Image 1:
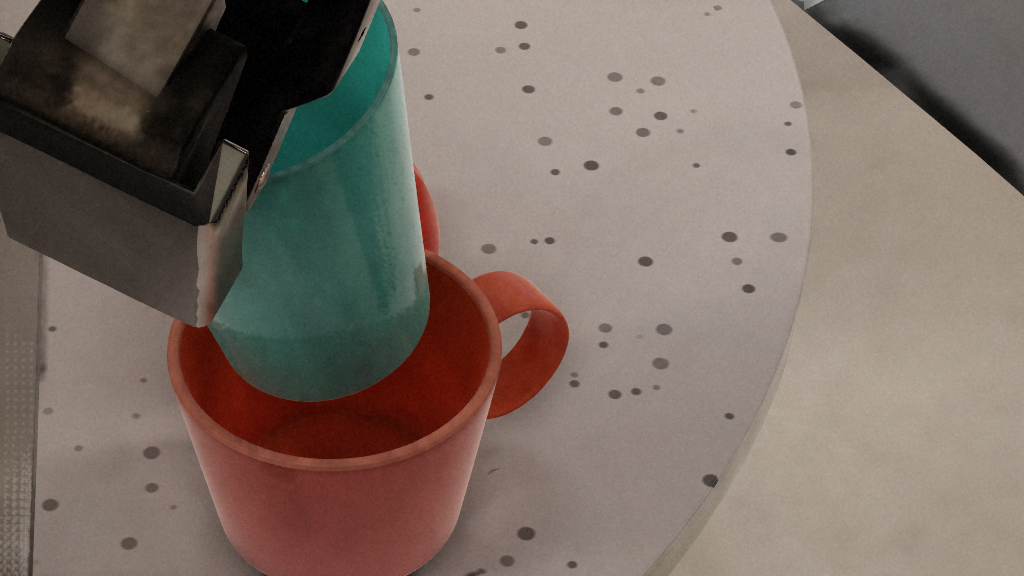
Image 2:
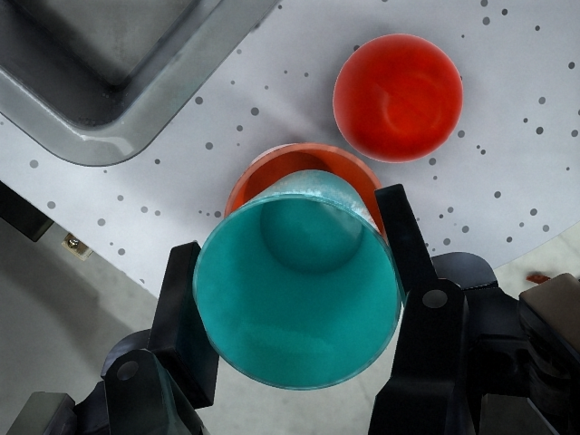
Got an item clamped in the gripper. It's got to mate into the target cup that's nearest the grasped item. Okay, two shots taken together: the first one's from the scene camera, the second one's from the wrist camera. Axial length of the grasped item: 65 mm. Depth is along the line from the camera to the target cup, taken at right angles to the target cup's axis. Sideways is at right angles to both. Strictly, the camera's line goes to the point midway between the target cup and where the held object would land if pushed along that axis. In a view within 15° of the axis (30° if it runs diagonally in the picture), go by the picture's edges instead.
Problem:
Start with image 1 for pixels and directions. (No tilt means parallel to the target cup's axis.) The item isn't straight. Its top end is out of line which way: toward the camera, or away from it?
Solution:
toward
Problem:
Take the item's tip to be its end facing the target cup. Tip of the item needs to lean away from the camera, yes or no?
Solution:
No
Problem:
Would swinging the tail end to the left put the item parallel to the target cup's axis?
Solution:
No
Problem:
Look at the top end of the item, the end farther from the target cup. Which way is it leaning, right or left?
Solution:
Left
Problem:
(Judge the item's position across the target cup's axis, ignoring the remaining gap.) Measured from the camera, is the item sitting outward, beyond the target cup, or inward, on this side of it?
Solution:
Outward
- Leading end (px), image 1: [326, 317]
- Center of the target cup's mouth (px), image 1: [334, 342]
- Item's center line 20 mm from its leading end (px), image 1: [301, 246]
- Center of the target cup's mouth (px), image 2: [308, 227]
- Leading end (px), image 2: [312, 223]
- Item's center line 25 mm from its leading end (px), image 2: [307, 244]
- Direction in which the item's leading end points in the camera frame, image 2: [0.09, -0.25, 0.96]
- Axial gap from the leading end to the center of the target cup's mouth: 4.0 mm
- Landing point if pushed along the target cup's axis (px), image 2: [310, 219]
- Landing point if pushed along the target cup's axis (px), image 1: [326, 333]
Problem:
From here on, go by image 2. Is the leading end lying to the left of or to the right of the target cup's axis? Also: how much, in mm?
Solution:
1.9 mm right
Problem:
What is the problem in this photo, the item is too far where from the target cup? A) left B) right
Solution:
B
